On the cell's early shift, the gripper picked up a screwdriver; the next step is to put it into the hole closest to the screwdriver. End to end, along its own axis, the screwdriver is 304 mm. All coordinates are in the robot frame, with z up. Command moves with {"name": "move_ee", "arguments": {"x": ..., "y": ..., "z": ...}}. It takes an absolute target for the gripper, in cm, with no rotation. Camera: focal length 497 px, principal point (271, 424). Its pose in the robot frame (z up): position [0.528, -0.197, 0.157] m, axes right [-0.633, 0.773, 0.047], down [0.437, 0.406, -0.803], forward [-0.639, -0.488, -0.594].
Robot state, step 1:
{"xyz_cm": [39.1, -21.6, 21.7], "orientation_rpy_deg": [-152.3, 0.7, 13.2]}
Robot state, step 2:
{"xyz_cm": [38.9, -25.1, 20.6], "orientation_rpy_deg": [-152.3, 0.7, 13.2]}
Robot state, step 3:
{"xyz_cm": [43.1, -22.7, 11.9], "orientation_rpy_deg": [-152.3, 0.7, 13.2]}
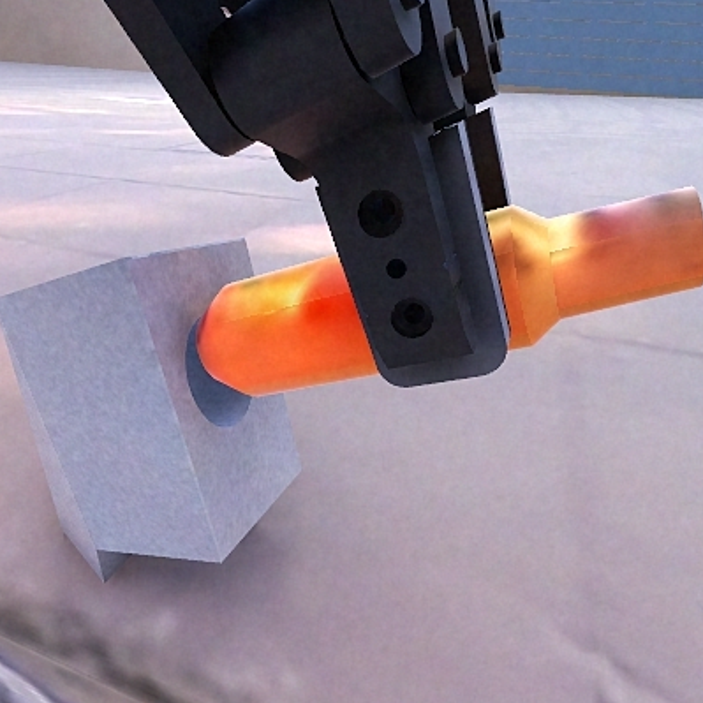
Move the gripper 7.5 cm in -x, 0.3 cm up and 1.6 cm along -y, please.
{"name": "move_ee", "arguments": {"x": 35.6, "y": -24.3, "z": 12.2}}
